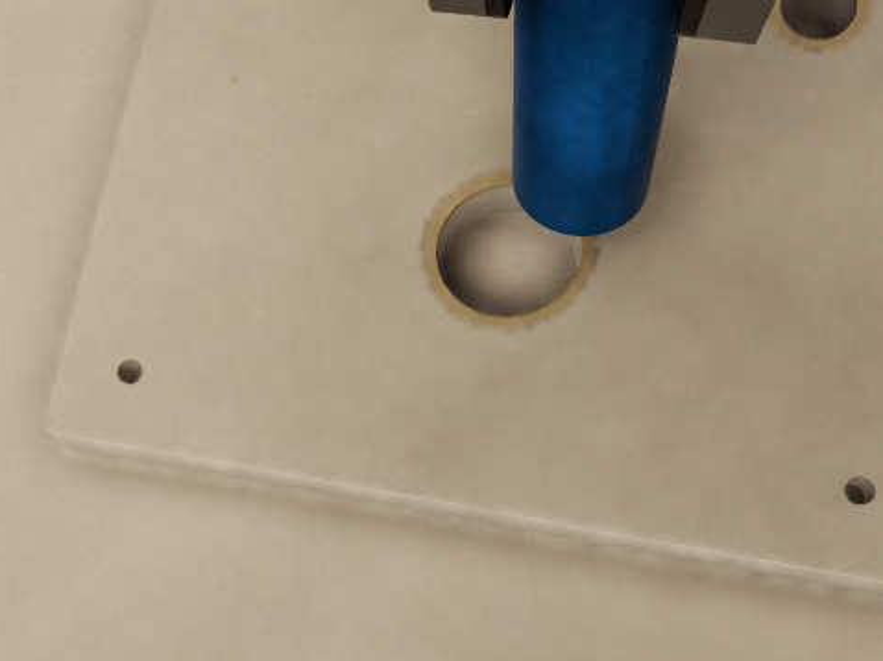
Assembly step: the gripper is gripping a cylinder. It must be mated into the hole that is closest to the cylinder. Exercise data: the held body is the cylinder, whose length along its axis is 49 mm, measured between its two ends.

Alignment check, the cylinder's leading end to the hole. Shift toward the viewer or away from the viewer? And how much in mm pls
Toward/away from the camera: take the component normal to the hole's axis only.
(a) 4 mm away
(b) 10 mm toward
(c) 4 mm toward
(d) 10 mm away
c
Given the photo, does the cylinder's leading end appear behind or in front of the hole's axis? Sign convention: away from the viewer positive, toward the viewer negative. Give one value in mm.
4
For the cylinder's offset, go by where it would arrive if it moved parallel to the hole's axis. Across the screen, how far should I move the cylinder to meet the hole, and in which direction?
8 mm to the left
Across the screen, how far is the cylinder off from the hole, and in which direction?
8 mm to the right
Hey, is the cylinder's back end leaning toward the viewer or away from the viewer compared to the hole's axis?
away
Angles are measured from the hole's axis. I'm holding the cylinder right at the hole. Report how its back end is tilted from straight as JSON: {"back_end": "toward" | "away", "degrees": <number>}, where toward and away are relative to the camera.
{"back_end": "away", "degrees": 7}
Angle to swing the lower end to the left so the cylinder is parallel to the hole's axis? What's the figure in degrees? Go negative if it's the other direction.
0
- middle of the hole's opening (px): x=508, y=248
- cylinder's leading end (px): x=579, y=182
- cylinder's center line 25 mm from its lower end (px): x=596, y=28
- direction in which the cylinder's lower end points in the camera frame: [0.15, 0.31, 0.94]
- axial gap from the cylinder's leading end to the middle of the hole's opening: 9 mm
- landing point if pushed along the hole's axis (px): x=575, y=216
